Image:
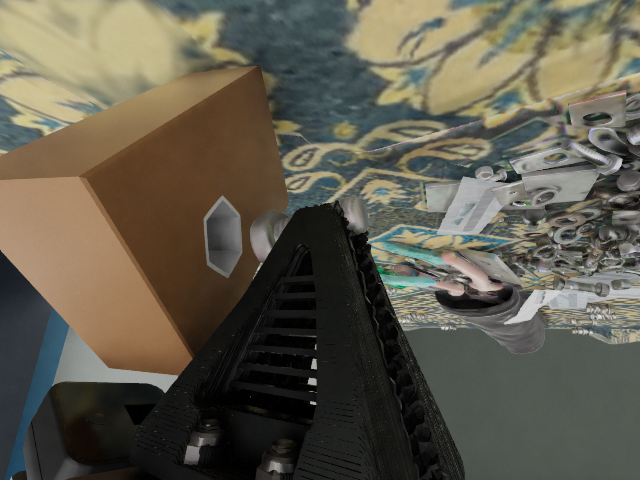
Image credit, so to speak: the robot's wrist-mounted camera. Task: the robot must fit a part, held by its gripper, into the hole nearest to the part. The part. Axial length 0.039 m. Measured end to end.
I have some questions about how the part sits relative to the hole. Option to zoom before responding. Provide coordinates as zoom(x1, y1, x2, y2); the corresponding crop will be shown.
zoom(130, 90, 390, 350)
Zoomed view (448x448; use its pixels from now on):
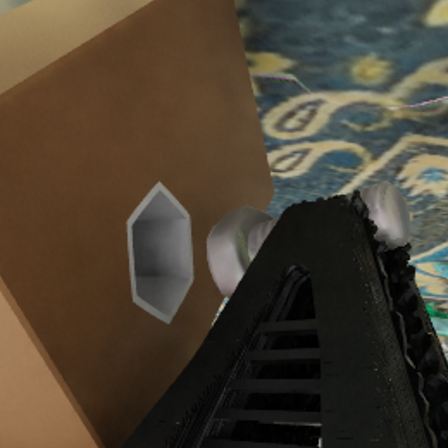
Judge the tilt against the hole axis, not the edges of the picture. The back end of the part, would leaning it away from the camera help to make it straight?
Yes
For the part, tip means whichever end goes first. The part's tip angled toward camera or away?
away
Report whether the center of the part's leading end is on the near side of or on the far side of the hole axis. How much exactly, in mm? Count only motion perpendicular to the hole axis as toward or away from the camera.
0.7 mm to the far side
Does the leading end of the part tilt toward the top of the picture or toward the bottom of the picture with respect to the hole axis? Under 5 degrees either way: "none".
down
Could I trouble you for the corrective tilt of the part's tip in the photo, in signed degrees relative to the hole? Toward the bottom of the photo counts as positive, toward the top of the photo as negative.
-13.9°
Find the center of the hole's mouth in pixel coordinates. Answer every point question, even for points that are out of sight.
(164, 254)
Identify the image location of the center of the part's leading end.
(237, 261)
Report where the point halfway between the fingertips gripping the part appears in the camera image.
(341, 214)
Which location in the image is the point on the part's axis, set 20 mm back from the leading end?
(314, 238)
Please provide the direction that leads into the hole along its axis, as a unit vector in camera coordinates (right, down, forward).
[-0.98, -0.01, 0.22]
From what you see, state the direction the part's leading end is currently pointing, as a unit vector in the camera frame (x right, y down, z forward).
[-0.84, 0.24, 0.50]
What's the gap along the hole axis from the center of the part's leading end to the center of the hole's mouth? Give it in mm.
16.8 mm
